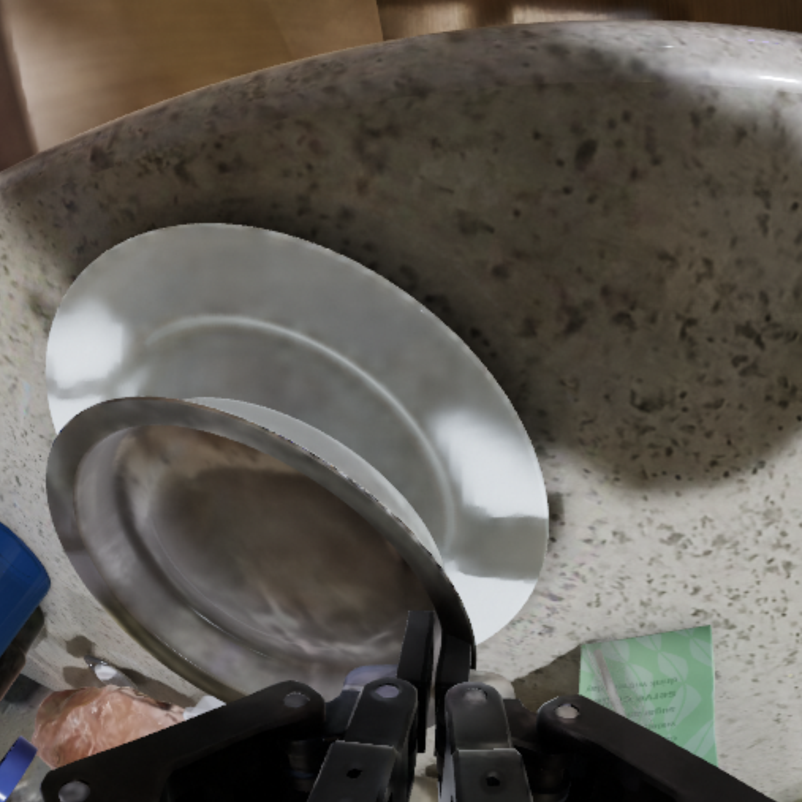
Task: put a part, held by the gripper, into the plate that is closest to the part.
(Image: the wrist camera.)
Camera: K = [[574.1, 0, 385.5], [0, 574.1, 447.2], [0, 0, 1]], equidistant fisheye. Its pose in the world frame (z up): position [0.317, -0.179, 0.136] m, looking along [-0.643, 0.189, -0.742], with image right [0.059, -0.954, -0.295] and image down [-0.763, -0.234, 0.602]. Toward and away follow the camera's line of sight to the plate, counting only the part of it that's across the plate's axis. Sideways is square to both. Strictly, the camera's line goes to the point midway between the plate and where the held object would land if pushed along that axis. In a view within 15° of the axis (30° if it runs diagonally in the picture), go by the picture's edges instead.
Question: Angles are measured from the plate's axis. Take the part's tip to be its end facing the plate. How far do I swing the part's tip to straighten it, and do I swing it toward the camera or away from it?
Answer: 4°, toward the camera

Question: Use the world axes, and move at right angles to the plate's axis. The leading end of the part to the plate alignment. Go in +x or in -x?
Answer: -x

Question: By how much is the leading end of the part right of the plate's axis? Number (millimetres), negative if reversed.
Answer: +16

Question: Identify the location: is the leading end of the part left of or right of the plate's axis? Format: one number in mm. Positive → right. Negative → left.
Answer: +16

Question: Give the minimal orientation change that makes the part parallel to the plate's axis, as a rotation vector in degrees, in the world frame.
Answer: [0, -4, 0]

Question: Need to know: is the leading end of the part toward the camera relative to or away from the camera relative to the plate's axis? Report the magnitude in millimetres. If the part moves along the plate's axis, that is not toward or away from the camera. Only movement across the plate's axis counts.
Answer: Toward, 29 mm

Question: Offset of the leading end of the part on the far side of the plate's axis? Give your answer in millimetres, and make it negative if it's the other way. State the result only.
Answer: -29

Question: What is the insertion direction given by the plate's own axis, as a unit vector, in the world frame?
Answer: [0.00, 0.00, -1.00]

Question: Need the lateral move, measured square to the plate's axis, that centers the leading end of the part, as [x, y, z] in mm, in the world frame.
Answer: [-18.7, 27.1, 0.0]

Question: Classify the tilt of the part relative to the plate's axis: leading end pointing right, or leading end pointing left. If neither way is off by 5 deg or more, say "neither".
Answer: neither

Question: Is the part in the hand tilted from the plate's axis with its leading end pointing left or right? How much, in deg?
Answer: Right, 1 deg

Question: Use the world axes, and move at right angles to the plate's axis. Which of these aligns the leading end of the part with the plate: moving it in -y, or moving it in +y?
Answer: +y

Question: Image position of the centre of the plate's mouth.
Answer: (250, 497)

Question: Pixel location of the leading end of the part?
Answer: (268, 555)

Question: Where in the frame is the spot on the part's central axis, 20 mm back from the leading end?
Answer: (240, 601)

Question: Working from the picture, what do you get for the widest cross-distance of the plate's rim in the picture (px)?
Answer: 511 px

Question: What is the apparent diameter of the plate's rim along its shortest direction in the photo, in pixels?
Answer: 341 px

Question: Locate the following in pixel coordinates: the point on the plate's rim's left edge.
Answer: (52, 359)

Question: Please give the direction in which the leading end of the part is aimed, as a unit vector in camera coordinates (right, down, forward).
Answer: [0.28, -0.55, 0.78]

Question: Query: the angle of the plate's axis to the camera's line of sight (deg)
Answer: 53 deg

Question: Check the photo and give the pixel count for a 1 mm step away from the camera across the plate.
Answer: 1.5

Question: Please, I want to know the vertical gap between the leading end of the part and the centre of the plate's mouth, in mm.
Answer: 37 mm

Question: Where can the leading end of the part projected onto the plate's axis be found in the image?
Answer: (205, 566)
